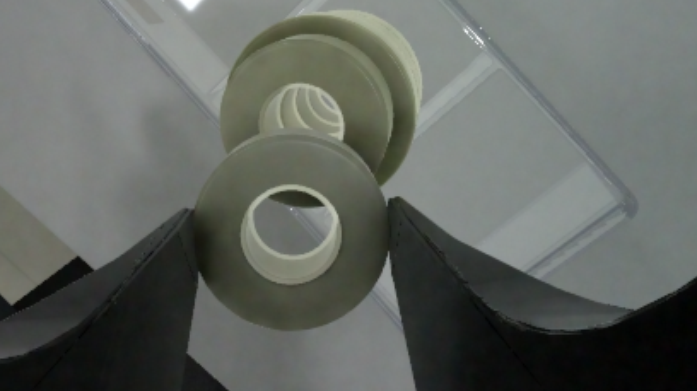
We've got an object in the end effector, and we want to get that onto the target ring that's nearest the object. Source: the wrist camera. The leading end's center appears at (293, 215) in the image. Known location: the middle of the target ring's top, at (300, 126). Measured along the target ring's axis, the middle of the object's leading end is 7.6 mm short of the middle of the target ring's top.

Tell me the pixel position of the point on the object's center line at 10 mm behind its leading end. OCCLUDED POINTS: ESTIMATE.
(292, 225)
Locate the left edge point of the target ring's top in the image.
(217, 122)
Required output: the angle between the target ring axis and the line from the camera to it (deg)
19.0 degrees
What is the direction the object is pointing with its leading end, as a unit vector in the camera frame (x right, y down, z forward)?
[-0.02, -0.04, 1.00]
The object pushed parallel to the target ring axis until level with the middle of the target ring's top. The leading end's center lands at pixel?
(299, 205)
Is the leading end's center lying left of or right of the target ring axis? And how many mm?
left, 0.4 mm
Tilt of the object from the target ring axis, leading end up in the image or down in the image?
down
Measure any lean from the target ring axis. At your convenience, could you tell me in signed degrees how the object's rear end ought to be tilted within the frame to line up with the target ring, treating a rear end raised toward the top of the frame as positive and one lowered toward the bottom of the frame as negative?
-7.6°
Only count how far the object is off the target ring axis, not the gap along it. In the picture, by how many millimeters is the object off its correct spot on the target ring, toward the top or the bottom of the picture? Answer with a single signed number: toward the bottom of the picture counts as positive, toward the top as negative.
+22.5 mm
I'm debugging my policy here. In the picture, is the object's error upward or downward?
Downward
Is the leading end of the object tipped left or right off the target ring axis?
left
